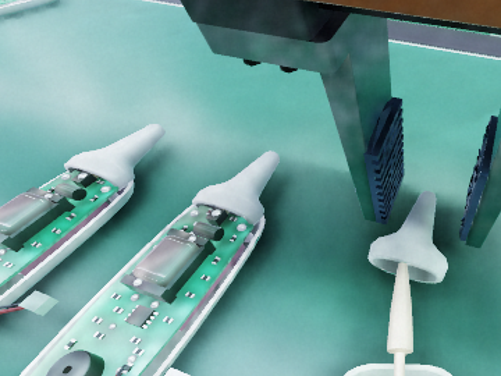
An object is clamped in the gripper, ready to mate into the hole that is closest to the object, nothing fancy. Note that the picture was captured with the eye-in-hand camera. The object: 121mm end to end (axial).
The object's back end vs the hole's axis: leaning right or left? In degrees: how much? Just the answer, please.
right, 16°
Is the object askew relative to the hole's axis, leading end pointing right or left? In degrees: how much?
left, 16°
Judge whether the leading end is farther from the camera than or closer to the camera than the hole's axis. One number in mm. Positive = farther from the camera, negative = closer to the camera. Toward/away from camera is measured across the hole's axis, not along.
-7
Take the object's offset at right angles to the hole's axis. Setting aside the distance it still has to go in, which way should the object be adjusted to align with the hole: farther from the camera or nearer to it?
Farther
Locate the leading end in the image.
[402, 264]
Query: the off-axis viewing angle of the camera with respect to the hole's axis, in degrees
64°
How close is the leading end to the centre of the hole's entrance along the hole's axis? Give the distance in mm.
2 mm
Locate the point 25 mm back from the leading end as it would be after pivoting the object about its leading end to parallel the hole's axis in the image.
[374, 348]
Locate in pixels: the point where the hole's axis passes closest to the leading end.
[402, 274]
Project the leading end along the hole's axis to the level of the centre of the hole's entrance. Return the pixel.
[404, 259]
